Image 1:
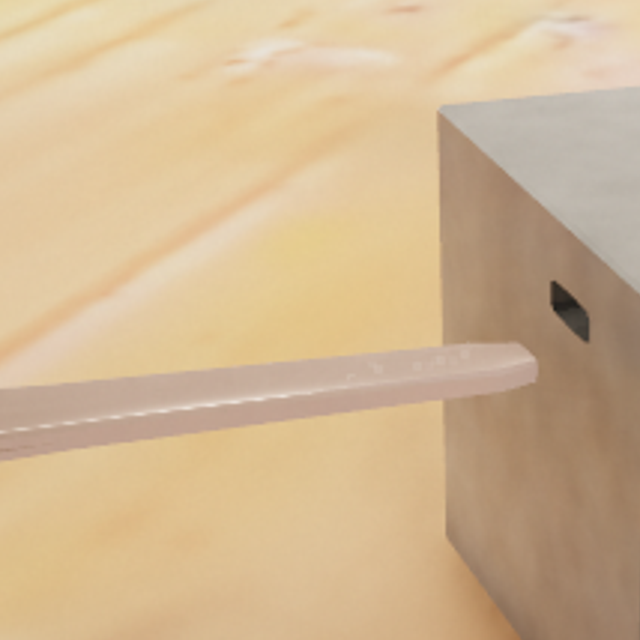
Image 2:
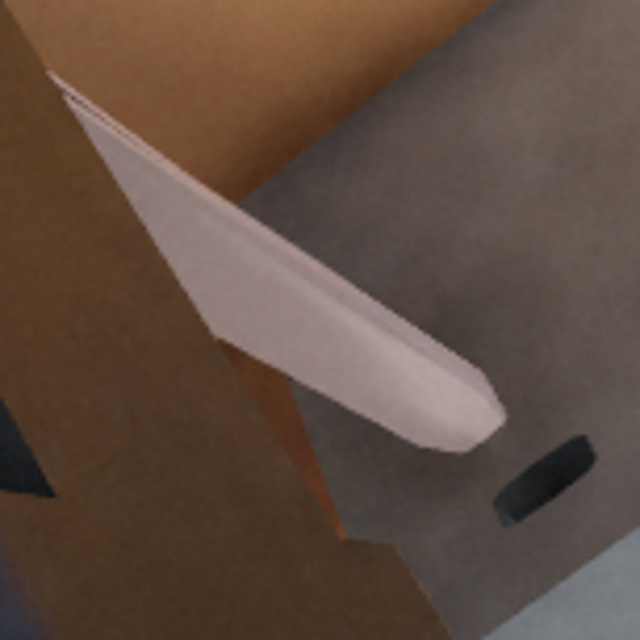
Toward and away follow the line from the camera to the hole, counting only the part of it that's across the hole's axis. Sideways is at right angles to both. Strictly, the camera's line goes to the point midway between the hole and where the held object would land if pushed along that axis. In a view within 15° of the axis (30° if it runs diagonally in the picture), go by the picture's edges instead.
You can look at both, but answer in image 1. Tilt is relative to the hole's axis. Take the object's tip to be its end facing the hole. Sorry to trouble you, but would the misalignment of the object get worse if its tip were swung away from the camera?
Yes
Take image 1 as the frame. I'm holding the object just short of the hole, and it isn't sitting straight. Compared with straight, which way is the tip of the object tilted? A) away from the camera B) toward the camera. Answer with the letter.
A
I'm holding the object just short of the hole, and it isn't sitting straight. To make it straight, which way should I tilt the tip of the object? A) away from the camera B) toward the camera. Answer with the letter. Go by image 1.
B
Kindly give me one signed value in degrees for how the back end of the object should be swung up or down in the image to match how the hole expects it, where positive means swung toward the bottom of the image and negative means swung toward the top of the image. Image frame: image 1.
+4°
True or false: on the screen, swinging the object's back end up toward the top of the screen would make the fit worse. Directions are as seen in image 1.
True
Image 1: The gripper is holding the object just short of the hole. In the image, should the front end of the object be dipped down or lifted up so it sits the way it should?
up
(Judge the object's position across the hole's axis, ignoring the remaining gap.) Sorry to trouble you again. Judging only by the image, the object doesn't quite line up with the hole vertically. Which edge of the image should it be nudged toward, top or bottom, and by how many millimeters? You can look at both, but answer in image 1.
Top, 3.0 mm
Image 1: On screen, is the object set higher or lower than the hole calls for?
lower
